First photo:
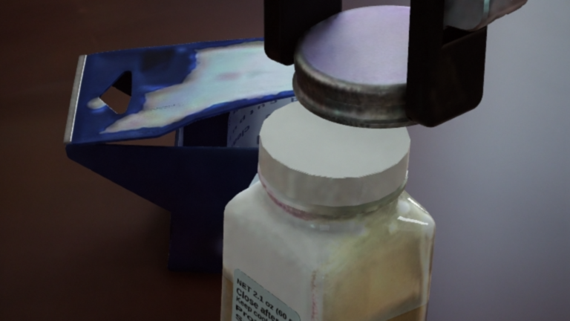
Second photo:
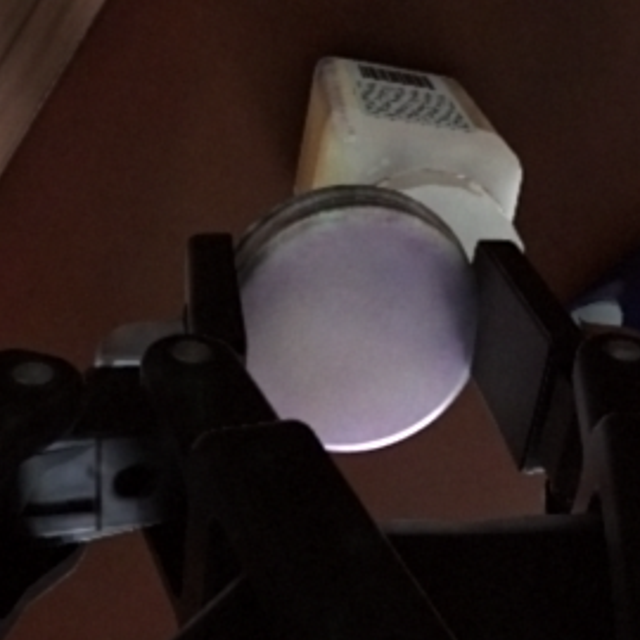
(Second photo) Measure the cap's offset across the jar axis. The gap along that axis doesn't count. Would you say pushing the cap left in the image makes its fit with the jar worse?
Yes
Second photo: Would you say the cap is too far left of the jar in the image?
Yes
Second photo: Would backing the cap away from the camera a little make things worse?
No
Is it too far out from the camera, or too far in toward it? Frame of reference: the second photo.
Too far in toward the camera, 10.7 mm.
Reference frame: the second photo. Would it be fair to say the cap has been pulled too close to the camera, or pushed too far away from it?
pulled
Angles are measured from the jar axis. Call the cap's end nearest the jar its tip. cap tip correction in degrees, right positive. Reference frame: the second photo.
5.5
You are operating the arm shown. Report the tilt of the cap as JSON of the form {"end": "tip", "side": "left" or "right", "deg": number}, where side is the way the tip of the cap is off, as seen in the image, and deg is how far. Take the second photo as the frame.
{"end": "tip", "side": "left", "deg": 5.5}
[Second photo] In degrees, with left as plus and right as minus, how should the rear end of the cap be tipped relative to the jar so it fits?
+5.5°
